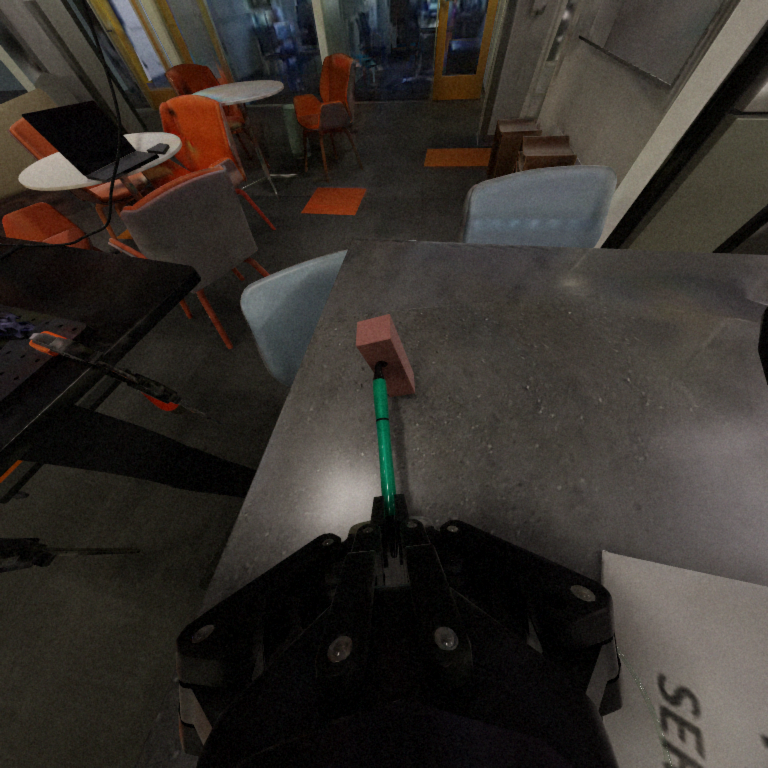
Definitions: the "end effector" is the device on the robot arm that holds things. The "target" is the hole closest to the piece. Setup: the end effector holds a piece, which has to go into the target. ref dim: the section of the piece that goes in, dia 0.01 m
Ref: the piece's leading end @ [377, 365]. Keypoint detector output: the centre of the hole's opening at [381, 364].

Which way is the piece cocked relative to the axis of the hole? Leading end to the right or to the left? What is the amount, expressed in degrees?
Left, 4.4 degrees
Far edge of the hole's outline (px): [381, 367]
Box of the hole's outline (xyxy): [376, 360, 387, 367]
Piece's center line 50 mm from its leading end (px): [382, 416]
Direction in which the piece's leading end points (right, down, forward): [-0.08, -0.86, 0.50]
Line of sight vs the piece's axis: 55.1 degrees
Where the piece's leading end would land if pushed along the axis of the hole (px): [377, 364]
